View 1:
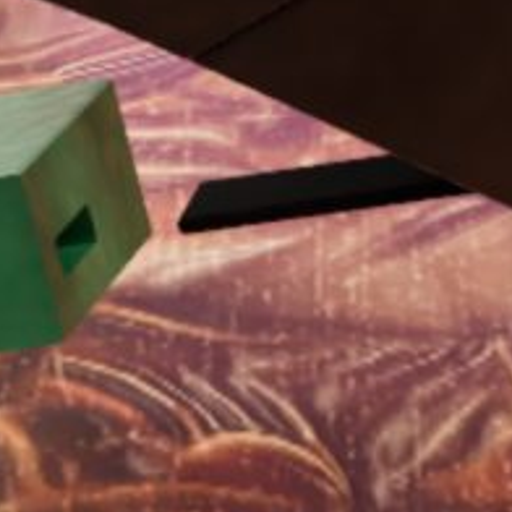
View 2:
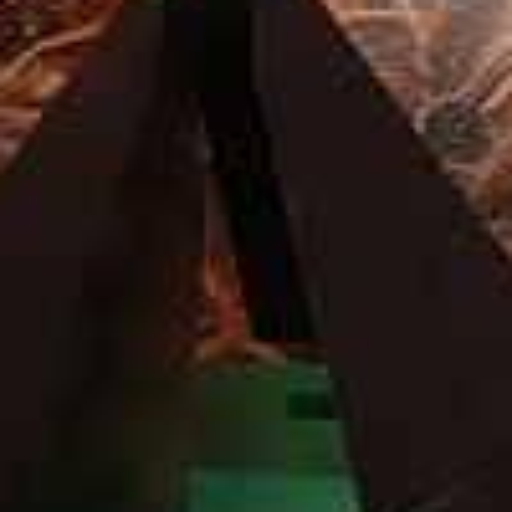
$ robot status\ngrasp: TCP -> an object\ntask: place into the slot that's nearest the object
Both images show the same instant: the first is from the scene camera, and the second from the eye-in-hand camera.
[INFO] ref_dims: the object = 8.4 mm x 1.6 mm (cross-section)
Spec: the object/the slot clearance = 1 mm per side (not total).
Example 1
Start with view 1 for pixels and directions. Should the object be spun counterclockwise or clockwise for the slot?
Clockwise

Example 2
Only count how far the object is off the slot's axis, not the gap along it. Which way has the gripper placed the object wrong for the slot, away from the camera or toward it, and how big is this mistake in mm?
Away from the camera, 2.3 mm.

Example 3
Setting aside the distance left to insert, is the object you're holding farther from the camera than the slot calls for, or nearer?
Farther

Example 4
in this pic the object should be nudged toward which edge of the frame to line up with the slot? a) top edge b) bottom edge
b

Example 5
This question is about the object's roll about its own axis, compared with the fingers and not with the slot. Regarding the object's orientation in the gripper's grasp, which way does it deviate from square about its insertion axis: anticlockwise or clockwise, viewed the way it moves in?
Clockwise
